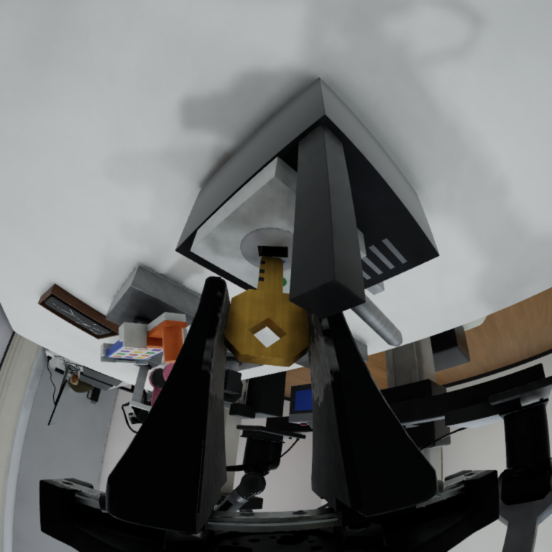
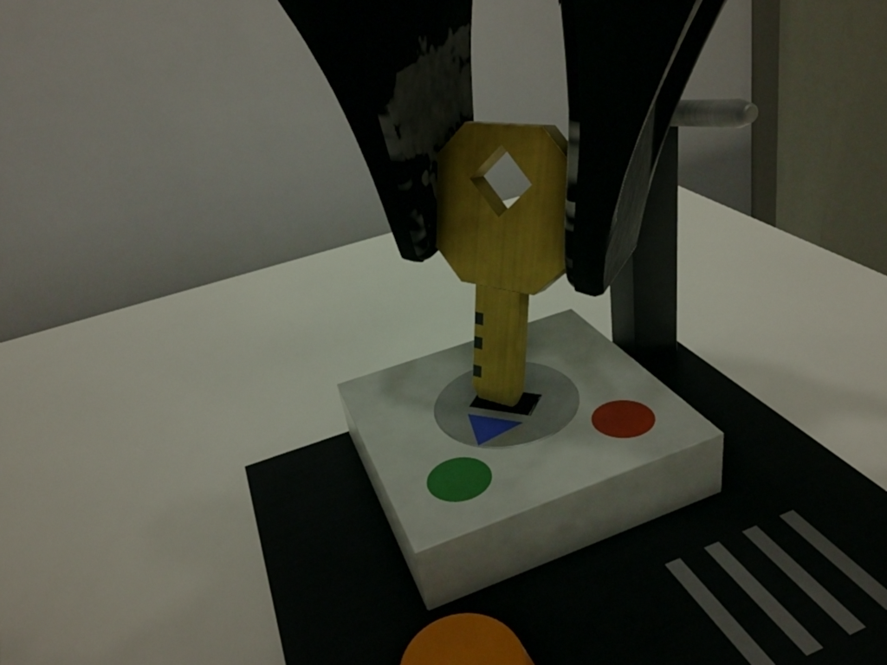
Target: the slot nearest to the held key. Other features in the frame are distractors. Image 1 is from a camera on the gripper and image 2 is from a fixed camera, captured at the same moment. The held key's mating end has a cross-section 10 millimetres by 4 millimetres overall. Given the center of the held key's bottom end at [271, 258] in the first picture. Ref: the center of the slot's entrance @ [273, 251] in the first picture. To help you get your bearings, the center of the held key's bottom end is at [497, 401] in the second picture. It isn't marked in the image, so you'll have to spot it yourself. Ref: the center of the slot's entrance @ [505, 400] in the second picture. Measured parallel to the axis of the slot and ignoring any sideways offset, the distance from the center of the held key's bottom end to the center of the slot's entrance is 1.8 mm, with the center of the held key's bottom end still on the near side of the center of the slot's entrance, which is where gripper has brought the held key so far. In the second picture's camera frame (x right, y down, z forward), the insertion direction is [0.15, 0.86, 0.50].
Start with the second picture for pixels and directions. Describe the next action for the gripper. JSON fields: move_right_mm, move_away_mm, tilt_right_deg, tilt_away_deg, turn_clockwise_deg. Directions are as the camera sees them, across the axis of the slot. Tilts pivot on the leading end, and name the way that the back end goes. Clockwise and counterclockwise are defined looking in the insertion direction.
{"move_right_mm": 1.6, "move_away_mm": 2.2, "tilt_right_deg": -9, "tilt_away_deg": -11, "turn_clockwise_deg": -9}
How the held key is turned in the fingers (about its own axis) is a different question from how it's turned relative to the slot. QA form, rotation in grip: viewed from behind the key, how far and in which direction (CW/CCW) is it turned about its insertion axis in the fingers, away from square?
6° CW
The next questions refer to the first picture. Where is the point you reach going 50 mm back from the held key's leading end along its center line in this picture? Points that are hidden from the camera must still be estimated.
[265, 350]
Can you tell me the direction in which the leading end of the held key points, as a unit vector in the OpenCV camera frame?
[0.03, -0.64, 0.76]
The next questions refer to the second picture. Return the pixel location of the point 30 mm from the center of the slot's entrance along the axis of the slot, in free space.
[488, 269]
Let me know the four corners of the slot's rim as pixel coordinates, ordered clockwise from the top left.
[484, 388], [538, 396], [528, 413], [473, 405]
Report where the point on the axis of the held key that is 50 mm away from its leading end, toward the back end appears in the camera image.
[508, 146]
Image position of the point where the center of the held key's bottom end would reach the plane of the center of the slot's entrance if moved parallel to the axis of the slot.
[498, 408]
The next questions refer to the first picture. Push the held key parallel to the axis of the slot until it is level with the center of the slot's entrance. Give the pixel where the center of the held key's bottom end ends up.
[272, 255]
